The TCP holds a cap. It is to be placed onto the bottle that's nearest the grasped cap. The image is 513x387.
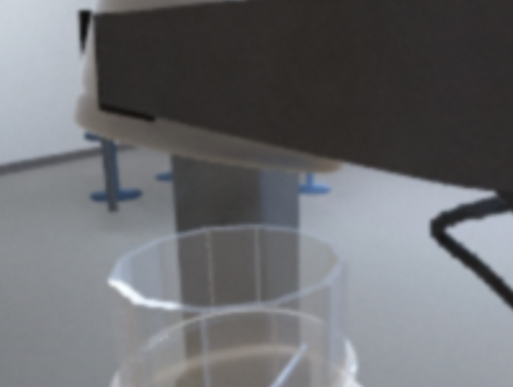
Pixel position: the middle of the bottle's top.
[236, 259]

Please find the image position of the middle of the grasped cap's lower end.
[219, 146]

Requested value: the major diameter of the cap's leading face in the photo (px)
273

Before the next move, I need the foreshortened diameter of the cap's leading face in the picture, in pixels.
27

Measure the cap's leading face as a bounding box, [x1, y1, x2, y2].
[73, 120, 342, 174]

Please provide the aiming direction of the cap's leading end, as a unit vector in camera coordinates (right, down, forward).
[-0.20, 0.97, 0.15]

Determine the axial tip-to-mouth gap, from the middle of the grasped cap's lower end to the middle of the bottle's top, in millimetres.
17

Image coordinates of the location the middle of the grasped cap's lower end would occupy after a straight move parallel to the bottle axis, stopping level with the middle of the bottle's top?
[224, 242]

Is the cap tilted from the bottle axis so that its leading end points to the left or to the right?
Left

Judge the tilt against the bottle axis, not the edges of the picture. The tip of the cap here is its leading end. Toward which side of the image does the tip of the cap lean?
Left

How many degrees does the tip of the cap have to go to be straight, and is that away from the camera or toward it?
3°, away from the camera

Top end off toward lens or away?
away

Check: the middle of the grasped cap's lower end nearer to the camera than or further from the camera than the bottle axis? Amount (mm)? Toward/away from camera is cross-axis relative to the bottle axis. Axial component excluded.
8 mm further

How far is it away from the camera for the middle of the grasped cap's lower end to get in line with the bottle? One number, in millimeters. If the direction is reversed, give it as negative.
-8
